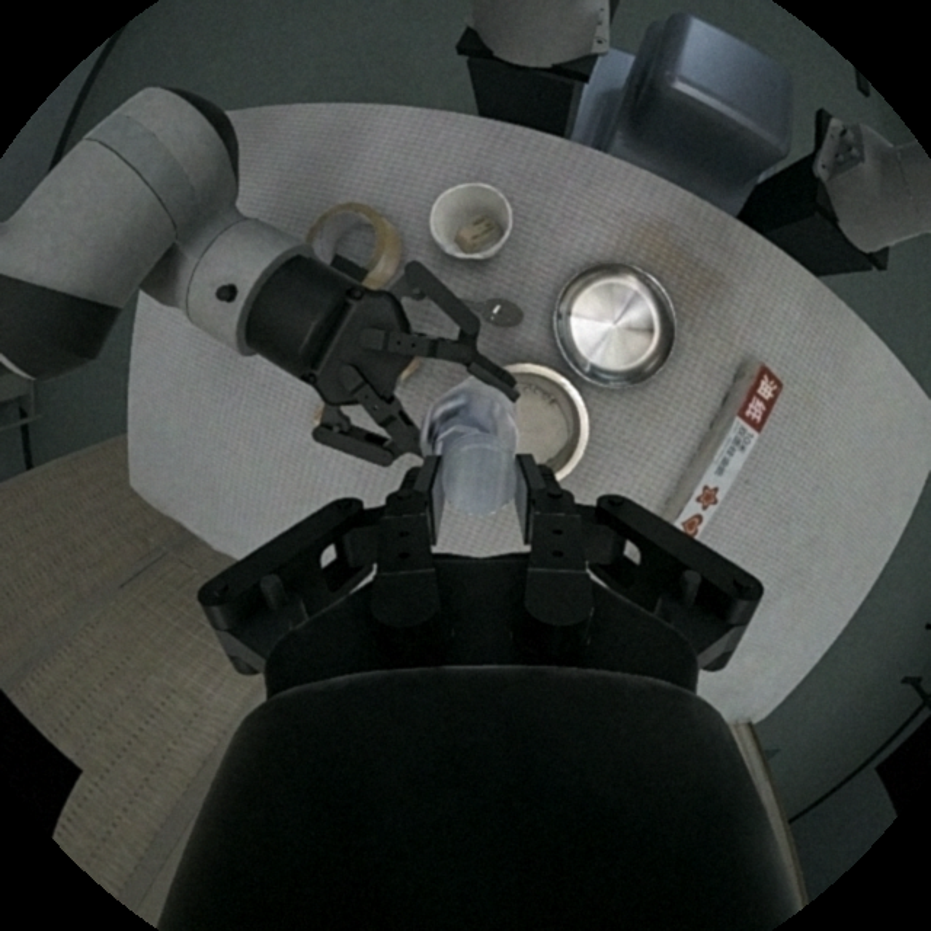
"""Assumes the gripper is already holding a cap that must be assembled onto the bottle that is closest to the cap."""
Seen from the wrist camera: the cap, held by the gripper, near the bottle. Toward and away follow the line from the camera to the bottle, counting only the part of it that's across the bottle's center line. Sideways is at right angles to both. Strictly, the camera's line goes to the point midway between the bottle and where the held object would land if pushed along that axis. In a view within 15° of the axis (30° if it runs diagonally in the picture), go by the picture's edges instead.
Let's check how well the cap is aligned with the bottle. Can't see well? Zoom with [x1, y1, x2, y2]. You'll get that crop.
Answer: [390, 370, 560, 540]
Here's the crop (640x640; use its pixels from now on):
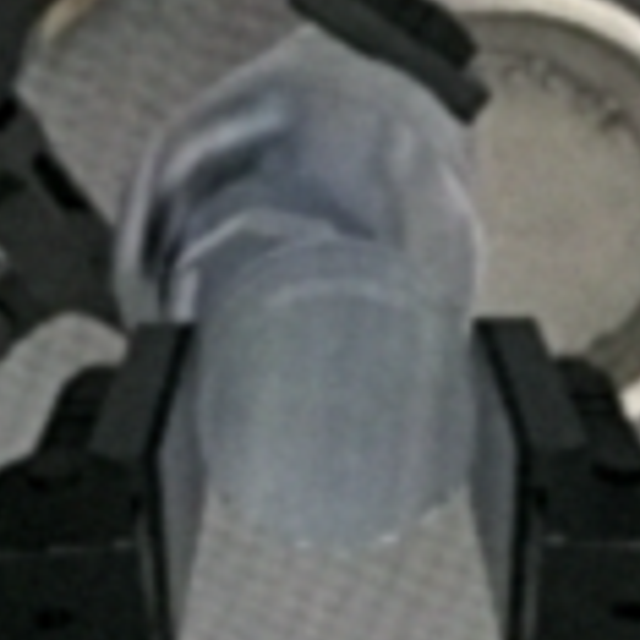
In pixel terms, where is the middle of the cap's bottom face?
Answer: (334, 367)
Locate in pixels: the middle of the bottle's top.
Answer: (259, 329)
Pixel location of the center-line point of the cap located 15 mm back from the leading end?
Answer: (336, 419)
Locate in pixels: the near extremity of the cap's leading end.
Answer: (387, 246)
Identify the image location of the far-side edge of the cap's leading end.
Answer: (285, 481)
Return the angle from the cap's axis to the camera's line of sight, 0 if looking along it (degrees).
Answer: 21°
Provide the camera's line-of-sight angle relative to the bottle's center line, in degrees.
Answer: 19°
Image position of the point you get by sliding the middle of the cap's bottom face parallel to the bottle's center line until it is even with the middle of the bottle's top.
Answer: (343, 339)
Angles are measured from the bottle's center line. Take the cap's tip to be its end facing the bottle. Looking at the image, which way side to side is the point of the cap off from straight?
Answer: Left
